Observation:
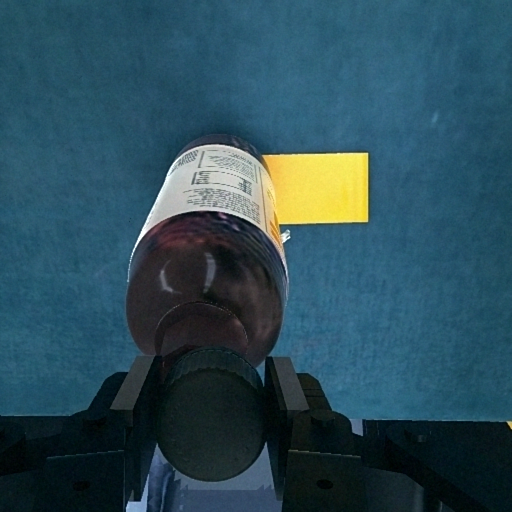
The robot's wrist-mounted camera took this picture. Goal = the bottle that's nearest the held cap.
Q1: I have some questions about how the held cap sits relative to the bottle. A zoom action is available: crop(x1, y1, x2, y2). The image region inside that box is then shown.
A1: crop(120, 270, 340, 490)
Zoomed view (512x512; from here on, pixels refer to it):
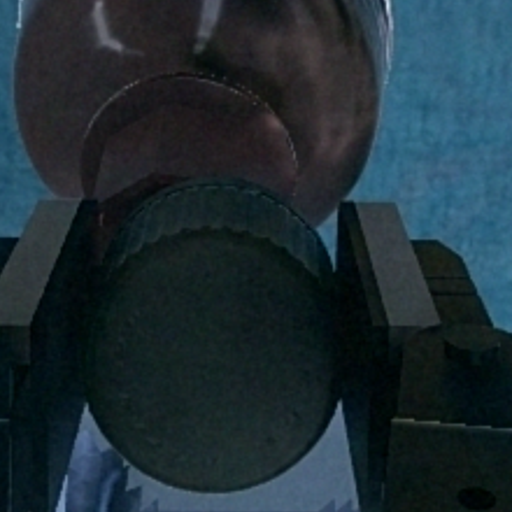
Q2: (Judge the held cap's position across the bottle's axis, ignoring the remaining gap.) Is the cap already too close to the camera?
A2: No
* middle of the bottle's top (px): (177, 255)
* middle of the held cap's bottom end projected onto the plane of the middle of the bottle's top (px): (219, 270)
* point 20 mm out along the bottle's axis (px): (164, 368)
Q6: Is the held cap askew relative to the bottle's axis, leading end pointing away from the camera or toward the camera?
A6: away
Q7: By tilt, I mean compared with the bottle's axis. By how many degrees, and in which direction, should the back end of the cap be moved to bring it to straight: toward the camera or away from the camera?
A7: 18°, away from the camera
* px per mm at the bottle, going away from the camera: 6.5
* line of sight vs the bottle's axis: 38°
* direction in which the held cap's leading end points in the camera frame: [-0.05, -0.11, 0.99]
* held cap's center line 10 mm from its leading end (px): (215, 331)
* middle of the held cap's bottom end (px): (218, 298)
